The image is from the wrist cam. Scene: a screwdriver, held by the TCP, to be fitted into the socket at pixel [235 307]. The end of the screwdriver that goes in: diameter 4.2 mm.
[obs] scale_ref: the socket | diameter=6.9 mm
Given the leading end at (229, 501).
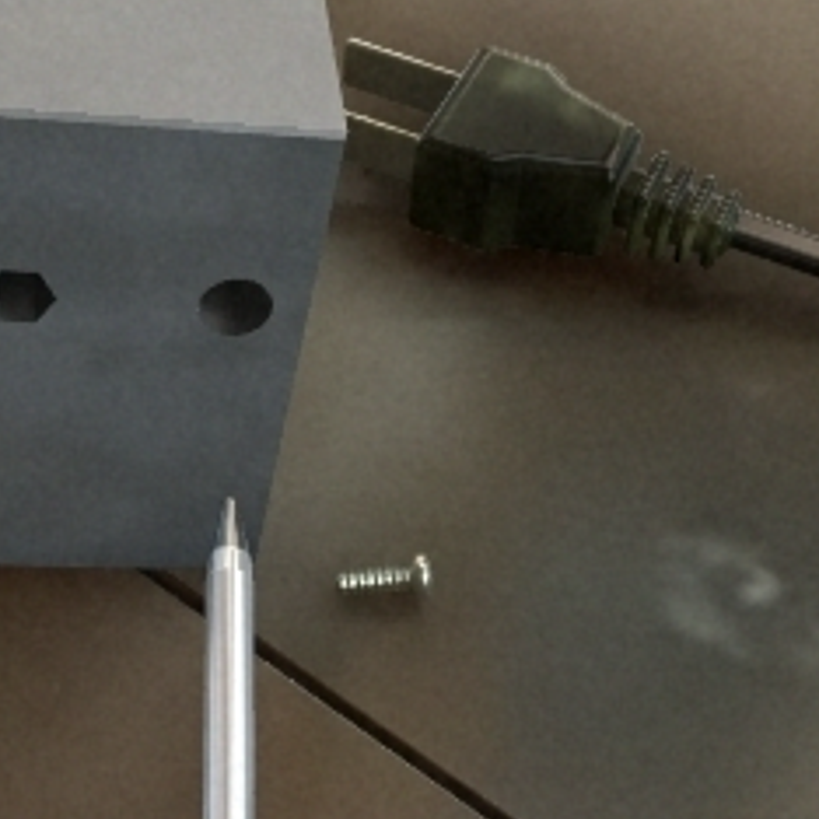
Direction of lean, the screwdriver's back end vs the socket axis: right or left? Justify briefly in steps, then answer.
Leading end at (229, 501)
20 mm back along its center line: (229, 678)
If it were straight, that would be at (249, 674)
The difference has a component of 19.9 px left
At about 11.41 px/mm, that's 19.9 / 11.41 = 1.7 mm
Its back end leans asin(1.7 / 20) = 5° that way, so its leading end points right
=> left

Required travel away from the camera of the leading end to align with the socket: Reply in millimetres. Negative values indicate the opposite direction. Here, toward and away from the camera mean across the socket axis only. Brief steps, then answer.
Leading end at (229, 501), socket at (235, 307)
Gap along the axis ≈ 14.6 mm
Pushed straight in, it lands at (216, 385)
Its miss has a component of 74.6 px away from the camera
Scale that way ≈ 7.87 px/mm
Offset = 74.6 / 7.87 = 9.5 mm
=> -9.5
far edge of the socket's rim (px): (238, 335)
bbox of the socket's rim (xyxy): [197, 278, 272, 335]
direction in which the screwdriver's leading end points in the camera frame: [-0.02, -0.87, 0.49]
